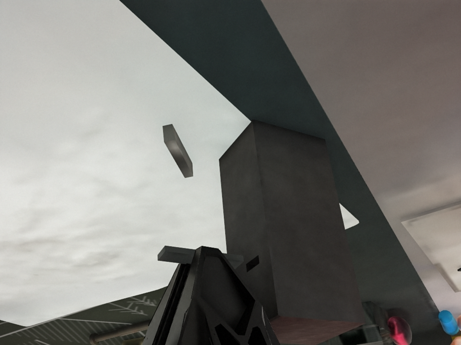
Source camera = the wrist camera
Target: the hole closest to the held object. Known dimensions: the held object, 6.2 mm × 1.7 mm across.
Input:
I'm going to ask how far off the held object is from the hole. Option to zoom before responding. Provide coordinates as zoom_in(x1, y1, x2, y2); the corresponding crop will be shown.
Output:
zoom_in(100, 155, 290, 345)
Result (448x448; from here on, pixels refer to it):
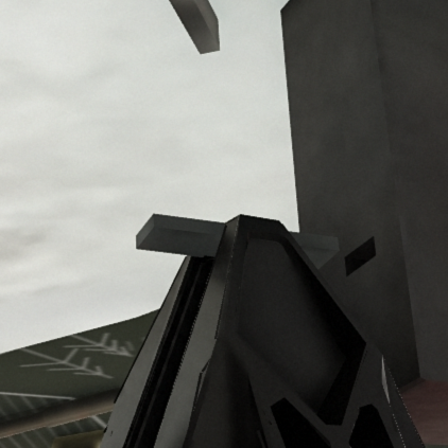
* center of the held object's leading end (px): (327, 254)
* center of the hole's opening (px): (359, 256)
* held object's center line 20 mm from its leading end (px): (171, 235)
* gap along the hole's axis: 5.7 mm
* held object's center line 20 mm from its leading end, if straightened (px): (171, 234)
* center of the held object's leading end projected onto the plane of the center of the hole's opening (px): (369, 260)
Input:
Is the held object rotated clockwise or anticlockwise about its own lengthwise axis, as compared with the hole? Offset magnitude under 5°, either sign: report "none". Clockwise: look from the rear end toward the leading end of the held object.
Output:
none
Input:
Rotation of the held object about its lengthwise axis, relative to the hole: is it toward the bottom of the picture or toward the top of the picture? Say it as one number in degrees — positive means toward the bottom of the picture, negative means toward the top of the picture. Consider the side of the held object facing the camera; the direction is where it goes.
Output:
-2
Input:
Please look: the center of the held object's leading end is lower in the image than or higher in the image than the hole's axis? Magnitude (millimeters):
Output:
lower, 0.3 mm
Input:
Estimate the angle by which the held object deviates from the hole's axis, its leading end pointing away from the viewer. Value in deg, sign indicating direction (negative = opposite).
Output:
1
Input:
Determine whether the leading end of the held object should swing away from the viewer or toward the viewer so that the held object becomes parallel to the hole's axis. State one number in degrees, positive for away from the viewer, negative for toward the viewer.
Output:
-1
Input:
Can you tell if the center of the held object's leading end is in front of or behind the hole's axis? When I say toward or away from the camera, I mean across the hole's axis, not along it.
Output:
in front
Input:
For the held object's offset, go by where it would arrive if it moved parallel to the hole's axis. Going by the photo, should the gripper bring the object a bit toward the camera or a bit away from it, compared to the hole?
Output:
A bit away from the camera, 2.3 mm.
